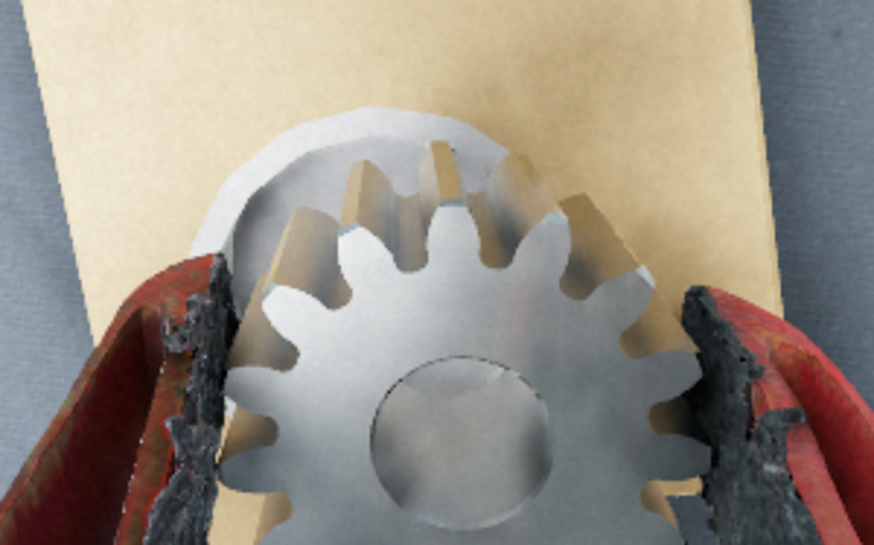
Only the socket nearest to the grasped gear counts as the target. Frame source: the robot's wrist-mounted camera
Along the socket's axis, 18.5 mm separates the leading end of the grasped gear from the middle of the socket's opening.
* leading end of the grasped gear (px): (446, 331)
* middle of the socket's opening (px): (384, 305)
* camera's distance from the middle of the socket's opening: 13.3 cm
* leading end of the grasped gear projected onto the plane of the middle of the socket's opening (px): (438, 275)
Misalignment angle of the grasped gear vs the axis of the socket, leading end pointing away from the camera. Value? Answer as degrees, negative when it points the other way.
0.0
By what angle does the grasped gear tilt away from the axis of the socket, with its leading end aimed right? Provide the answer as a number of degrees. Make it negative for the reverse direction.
0.1
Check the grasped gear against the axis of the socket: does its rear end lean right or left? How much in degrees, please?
left, 0.1°
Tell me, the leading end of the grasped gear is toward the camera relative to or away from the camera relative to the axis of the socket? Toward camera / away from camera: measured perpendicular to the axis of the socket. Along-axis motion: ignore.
toward
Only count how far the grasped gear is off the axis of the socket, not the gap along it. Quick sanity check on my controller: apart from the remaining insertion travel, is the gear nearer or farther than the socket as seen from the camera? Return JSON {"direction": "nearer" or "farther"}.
{"direction": "nearer"}
